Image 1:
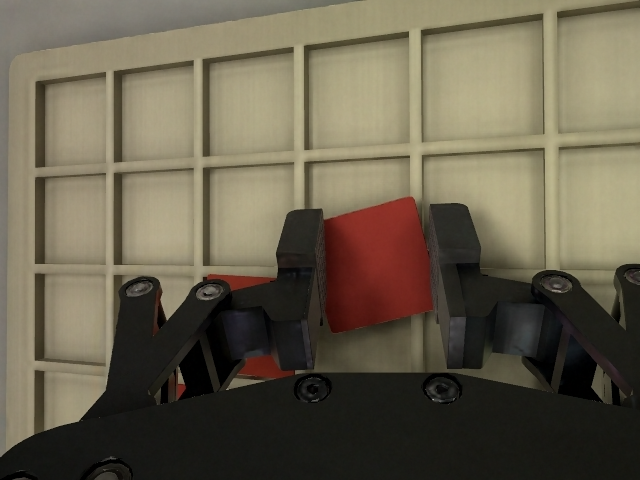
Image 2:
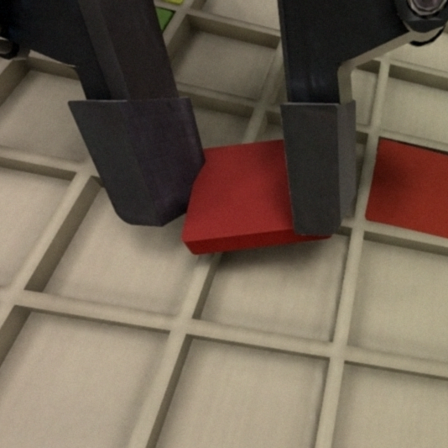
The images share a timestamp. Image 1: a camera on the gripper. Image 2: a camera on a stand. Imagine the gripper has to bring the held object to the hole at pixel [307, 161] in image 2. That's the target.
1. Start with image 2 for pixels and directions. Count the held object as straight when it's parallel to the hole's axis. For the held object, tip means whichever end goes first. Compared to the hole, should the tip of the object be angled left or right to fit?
Left.
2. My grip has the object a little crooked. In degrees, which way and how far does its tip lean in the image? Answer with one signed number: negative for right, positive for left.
-10°
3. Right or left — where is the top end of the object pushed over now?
It is pushed over to the left.
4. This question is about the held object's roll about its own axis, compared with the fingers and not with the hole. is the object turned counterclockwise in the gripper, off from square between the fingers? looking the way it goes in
yes
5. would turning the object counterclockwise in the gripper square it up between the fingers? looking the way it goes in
no
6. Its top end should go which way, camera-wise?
Toward the camera.
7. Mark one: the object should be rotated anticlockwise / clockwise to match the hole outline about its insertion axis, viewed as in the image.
clockwise
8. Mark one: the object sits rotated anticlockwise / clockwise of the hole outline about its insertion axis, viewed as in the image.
anticlockwise
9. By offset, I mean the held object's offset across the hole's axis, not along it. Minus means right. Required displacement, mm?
-9.9 mm
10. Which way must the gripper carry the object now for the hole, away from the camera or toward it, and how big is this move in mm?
Away from the camera, 15.0 mm.
